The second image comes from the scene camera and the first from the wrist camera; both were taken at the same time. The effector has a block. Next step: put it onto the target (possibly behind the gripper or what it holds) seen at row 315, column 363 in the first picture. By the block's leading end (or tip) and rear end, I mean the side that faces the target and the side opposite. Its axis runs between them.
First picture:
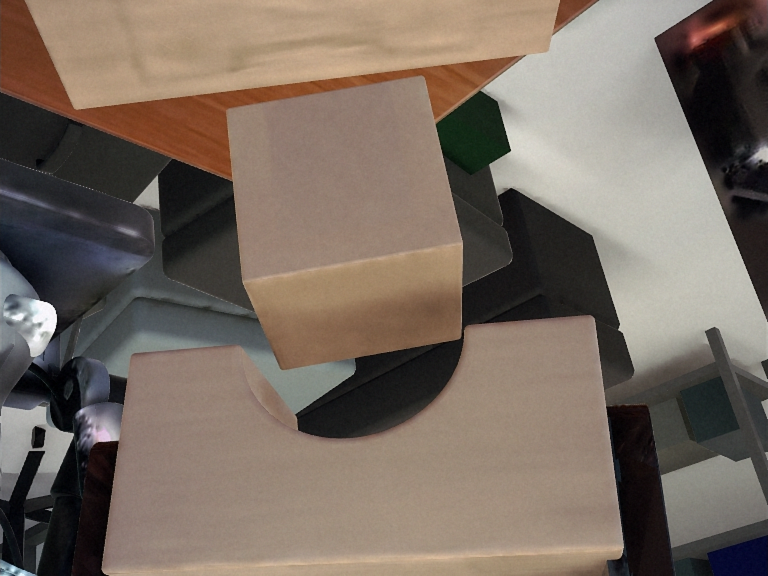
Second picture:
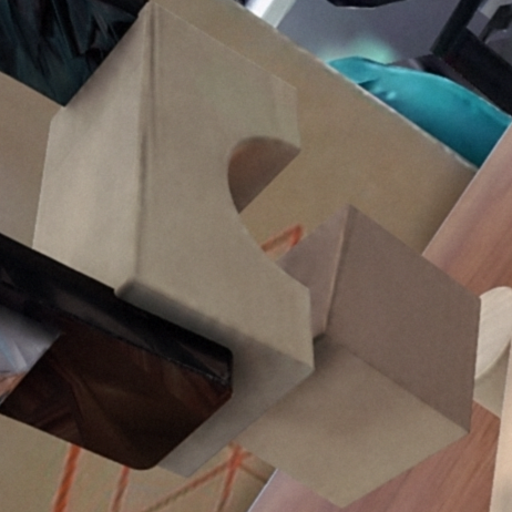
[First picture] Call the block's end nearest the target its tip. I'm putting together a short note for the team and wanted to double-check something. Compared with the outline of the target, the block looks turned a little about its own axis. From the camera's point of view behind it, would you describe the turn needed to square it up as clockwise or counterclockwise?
Clockwise

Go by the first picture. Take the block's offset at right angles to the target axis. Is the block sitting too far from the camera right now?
Yes

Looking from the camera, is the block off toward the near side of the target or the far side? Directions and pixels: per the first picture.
Far side

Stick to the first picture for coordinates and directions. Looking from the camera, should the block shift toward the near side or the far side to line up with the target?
Near side

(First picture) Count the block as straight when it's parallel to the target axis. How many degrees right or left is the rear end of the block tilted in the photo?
9° left.
